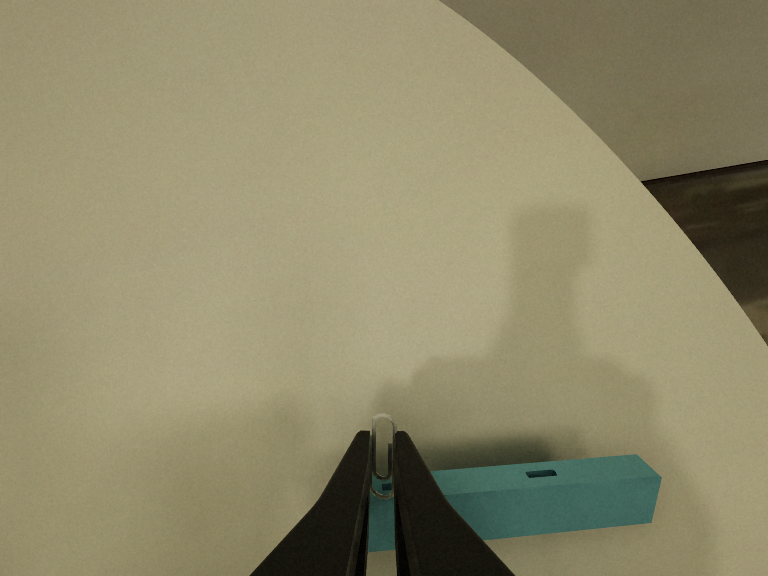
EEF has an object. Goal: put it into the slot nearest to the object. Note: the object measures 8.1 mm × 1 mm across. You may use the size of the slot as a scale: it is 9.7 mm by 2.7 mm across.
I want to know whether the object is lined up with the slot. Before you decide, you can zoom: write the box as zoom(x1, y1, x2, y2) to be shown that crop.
zoom(320, 400, 470, 550)
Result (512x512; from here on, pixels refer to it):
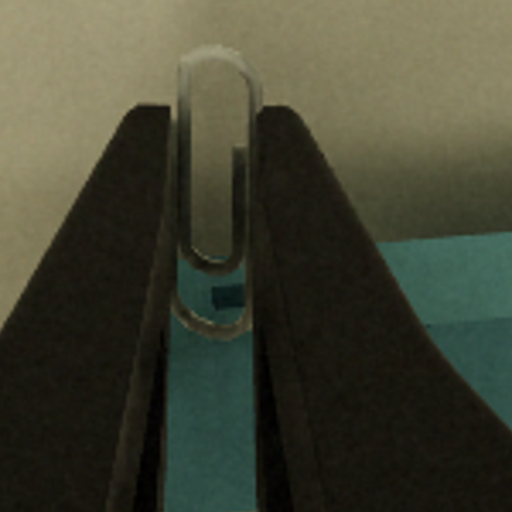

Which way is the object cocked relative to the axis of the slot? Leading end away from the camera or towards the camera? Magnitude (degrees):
away, 5°

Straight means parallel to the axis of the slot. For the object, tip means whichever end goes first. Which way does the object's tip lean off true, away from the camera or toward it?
Away

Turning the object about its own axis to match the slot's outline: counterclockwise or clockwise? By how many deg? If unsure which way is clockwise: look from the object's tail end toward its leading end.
counterclockwise, 24°

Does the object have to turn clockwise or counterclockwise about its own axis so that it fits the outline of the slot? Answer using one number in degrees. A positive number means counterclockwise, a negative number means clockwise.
24

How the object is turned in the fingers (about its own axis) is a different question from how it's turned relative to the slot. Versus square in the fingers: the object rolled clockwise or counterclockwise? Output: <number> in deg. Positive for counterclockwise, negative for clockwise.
-18

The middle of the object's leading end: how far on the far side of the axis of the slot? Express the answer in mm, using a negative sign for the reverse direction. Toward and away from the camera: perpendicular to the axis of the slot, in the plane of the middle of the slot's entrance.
-6.1

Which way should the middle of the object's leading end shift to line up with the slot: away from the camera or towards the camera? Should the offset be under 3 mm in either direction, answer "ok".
away
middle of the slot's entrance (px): (265, 293)
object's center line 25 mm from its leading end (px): (212, 90)
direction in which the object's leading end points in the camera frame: [-0.01, 0.93, 0.35]
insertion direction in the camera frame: [0.00, 0.96, 0.27]
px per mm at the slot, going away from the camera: 8.6
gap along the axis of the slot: 1.2 mm
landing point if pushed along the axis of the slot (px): (210, 348)
